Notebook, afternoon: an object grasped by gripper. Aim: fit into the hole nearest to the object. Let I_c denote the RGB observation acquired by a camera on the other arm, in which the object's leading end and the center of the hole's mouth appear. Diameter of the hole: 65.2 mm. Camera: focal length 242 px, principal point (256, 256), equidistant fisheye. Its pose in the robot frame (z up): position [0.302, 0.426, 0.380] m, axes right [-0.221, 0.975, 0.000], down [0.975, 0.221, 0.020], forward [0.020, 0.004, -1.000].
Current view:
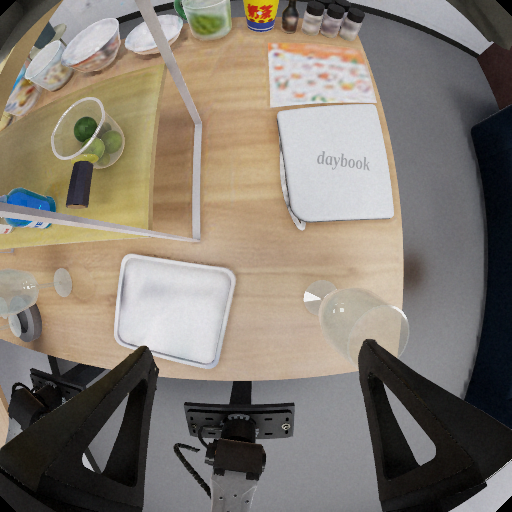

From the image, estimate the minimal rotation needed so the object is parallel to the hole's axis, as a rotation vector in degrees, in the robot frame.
[-1, 0, 0]
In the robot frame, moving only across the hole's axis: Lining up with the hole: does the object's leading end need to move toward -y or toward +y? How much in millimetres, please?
Unclear from this view: somewhere between 11.0 mm -y and 5.0 mm +y. I'd look again from closer, or from another side.
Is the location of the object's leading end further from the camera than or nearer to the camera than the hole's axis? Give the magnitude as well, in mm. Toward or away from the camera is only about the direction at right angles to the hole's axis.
Unclear from this view: probably between 19.0 mm nearer and 2.0 mm further. A closer look or another angle would help.
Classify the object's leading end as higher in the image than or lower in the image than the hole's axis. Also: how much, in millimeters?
Hard to tell from this view: probably between 2.0 mm lower and 12.0 mm lower. A closer look or another angle would help.
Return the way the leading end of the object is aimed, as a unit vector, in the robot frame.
[-0.01, 0.02, -1.00]
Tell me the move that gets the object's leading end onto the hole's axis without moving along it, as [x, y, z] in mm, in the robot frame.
[-3.7, -5.2, 0.0]
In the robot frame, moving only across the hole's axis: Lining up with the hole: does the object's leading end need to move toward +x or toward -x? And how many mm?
Can't tell exactly from this view: somewhere between 7.0 mm -x and 4.0 mm +x. A closer look or another angle would help.
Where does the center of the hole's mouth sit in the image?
(20, 319)
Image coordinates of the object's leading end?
(14, 324)
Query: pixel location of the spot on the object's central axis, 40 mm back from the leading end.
(1, 328)
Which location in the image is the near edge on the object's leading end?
(19, 322)
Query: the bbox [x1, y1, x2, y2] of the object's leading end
[8, 311, 21, 337]
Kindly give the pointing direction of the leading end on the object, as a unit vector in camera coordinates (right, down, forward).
[0.02, -0.02, 1.00]
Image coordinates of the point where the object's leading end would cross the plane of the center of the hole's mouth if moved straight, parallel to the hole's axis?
(21, 321)
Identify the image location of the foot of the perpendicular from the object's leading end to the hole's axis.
(13, 321)
